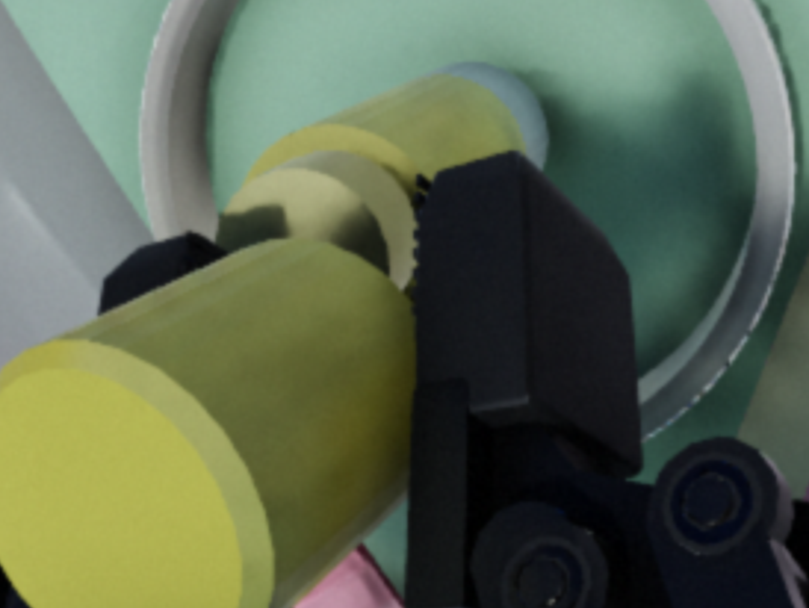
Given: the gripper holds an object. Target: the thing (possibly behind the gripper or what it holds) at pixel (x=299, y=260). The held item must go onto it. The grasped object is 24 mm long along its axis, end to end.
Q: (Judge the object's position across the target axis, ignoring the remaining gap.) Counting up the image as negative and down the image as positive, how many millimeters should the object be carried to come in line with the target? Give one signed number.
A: -2 mm
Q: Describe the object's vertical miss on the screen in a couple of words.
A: Too far down
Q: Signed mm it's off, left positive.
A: -9 mm
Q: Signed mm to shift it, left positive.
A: 9 mm
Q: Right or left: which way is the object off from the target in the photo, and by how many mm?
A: Right, 9 mm
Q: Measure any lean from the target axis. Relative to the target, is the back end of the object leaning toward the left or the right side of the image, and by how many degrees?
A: Toward the left side, 9 degrees
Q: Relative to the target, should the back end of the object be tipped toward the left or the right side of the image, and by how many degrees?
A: Toward the right side, 9 degrees
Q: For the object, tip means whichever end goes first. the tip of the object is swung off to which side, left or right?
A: right
